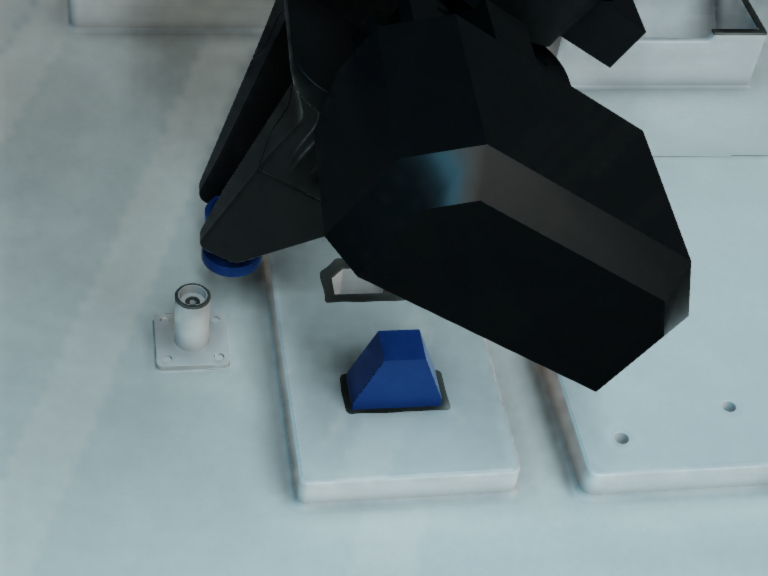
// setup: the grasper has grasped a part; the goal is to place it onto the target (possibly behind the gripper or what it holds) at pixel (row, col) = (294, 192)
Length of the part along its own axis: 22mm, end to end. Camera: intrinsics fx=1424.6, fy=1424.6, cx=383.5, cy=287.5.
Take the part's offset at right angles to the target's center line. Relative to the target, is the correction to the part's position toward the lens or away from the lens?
Toward the lens

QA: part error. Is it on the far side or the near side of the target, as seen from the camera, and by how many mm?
Far side, 8.4 mm

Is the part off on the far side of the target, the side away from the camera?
Yes

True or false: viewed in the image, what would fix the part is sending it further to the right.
False
